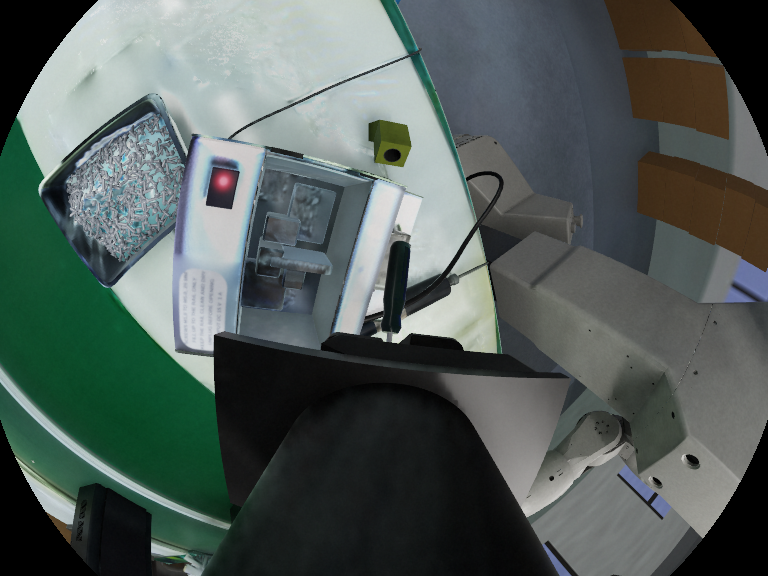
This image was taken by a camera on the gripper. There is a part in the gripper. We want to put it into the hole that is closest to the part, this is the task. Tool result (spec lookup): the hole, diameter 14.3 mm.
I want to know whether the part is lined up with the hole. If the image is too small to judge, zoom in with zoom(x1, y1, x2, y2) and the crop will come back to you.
zoom(270, 120, 530, 380)
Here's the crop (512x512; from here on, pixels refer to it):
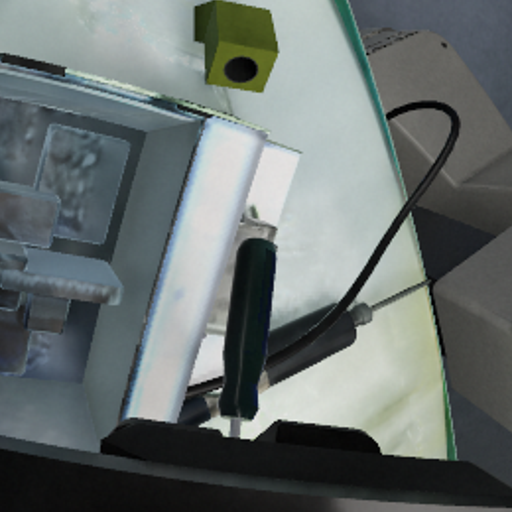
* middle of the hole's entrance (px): (241, 69)
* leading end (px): (258, 241)
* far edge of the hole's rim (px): (242, 82)
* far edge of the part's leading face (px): (259, 249)
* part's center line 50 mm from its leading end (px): (240, 388)
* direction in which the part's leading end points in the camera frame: [0.13, -0.95, 0.29]
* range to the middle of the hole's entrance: 25.7 cm
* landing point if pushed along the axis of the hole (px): (239, 64)
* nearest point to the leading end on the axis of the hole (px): (259, 247)

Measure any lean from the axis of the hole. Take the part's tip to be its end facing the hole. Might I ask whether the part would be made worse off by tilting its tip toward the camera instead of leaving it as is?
Yes

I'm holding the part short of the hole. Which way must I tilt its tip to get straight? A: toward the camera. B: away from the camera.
B

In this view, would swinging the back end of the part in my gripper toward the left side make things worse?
Yes

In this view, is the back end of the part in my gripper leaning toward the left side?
Yes
